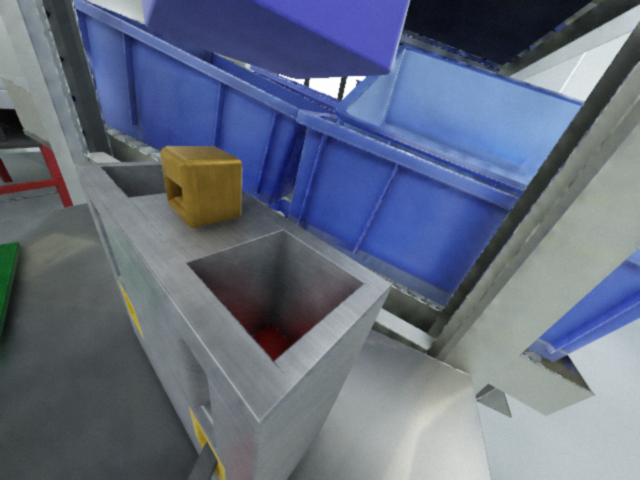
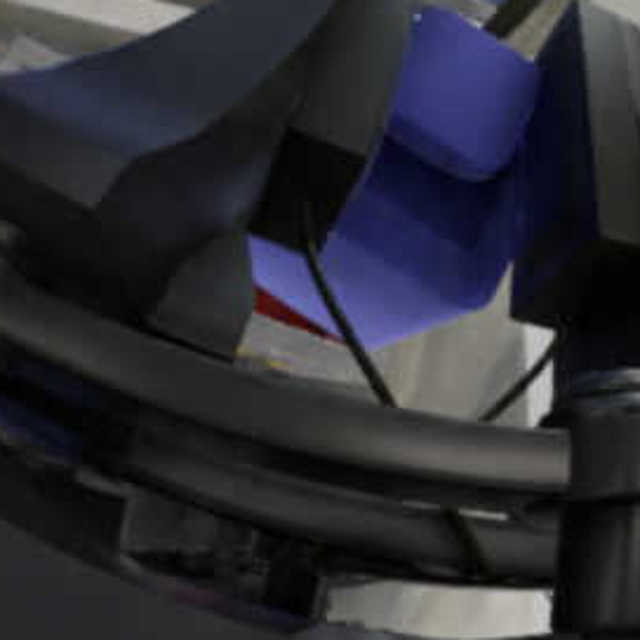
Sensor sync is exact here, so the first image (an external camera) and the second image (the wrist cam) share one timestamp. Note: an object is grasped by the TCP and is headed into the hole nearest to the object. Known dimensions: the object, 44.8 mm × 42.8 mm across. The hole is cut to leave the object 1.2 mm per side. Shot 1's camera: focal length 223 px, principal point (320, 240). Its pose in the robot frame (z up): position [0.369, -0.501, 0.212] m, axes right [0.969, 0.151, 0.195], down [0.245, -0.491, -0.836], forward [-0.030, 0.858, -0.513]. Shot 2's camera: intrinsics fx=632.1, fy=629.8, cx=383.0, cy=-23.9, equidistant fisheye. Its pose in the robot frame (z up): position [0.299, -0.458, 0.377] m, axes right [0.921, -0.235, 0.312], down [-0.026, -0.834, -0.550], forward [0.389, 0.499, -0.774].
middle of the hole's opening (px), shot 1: (280, 273)
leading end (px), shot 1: (265, 51)
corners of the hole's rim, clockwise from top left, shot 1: (186, 262), (283, 229), (364, 283), (273, 360)
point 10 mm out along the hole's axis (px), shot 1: (283, 251)
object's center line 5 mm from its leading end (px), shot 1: (267, 23)
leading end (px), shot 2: (337, 242)
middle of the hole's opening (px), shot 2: (323, 272)
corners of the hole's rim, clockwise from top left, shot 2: (282, 190), (402, 238), (365, 352), (236, 304)
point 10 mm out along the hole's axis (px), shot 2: (329, 268)
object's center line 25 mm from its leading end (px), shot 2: (360, 214)
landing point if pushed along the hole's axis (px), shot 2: (292, 273)
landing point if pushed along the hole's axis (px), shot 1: (253, 264)

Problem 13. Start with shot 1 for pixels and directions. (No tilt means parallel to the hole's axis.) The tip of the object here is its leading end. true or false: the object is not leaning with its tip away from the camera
true

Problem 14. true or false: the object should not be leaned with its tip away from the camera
false

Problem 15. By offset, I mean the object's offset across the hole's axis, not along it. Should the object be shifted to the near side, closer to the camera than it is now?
Yes

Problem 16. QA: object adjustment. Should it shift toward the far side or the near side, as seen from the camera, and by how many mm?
Near side, 4.3 mm

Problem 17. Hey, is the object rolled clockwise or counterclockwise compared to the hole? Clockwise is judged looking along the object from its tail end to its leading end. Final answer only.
clockwise

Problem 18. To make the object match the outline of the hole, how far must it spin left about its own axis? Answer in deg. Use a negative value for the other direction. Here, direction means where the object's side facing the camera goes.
-14

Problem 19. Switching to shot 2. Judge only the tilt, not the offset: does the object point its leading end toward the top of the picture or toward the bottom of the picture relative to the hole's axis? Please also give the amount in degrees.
4° down

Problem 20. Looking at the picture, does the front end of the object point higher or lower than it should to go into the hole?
lower
